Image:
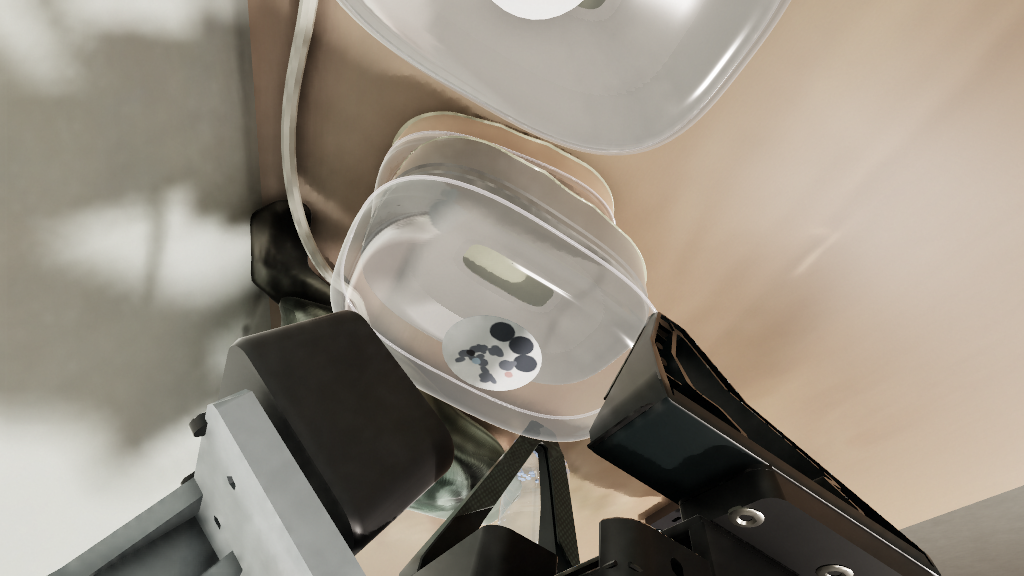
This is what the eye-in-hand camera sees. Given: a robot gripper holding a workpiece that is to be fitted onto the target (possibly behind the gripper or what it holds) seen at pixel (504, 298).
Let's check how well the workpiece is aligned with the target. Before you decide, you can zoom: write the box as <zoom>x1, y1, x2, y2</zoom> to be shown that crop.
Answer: <zoom>300, 30, 760, 490</zoom>
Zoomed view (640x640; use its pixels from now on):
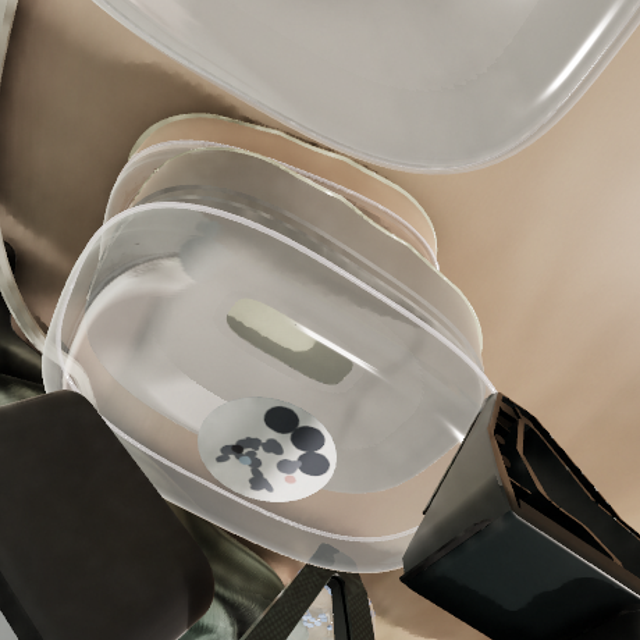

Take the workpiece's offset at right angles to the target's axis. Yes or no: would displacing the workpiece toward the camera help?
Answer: No

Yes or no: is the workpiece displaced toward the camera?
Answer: Yes

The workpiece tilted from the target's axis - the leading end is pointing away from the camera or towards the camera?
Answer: Away

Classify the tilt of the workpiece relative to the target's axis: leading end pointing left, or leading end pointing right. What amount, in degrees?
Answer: Right, 3°

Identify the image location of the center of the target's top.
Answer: [285, 373]

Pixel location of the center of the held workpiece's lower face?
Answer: [279, 402]

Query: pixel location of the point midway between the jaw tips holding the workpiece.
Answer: [408, 495]

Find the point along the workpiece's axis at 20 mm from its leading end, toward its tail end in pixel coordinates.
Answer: [267, 447]

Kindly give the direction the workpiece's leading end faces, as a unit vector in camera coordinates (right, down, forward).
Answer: [0.14, -0.55, 0.83]

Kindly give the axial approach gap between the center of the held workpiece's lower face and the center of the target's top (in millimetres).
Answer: 17.0 mm

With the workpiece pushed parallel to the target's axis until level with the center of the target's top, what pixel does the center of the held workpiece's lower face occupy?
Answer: [285, 369]

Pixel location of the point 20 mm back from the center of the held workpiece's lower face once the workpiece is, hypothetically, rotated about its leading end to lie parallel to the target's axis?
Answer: [270, 449]
